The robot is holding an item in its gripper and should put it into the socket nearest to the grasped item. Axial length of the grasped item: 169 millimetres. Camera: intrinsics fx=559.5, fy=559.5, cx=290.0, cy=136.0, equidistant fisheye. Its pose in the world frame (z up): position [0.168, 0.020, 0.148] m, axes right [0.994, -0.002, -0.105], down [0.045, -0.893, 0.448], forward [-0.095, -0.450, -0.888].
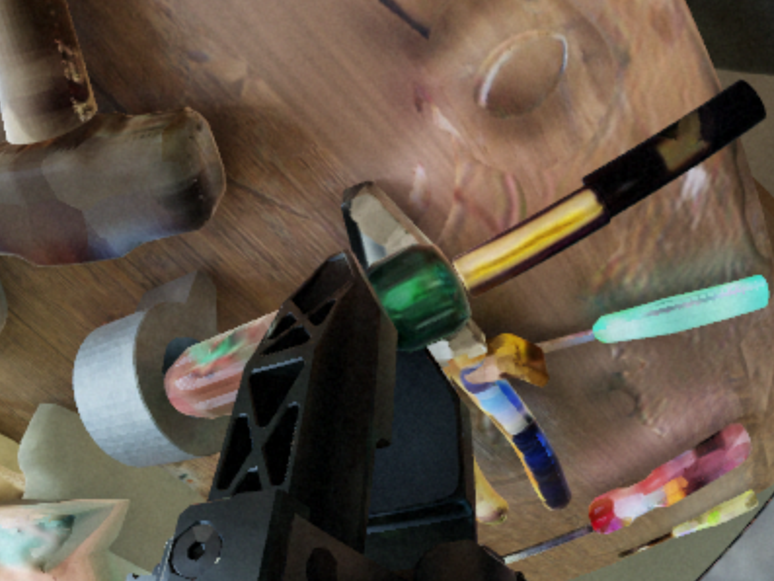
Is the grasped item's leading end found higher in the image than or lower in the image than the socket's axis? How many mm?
Lower, 3 mm
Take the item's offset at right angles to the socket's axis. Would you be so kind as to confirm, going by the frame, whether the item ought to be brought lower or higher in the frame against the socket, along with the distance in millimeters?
Higher, 3 mm
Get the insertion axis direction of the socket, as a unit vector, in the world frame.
[-0.84, -0.54, 0.00]
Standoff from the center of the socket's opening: 4 mm
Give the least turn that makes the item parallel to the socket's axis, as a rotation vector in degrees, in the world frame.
[2, -3, -1]
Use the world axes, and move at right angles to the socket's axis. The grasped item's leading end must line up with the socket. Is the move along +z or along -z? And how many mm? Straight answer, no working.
-z, 12 mm
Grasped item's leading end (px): (181, 390)
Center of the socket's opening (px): (193, 377)
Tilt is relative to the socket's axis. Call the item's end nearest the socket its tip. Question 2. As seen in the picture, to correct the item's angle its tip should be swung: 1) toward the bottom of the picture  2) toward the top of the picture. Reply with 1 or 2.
2
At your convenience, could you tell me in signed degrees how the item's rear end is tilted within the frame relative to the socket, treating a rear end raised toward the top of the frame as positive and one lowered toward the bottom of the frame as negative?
+3.0°
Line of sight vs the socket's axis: 52.3 deg
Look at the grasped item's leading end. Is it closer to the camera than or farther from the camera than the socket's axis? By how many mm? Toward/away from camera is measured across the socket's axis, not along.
Closer, 13 mm
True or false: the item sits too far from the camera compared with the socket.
False
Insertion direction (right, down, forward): [-0.84, 0.44, 0.32]
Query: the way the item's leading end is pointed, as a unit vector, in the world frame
[-0.83, -0.55, 0.06]
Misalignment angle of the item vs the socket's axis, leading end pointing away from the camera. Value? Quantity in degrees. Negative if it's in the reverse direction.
-2.2
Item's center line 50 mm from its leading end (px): (333, 332)
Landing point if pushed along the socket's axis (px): (171, 393)
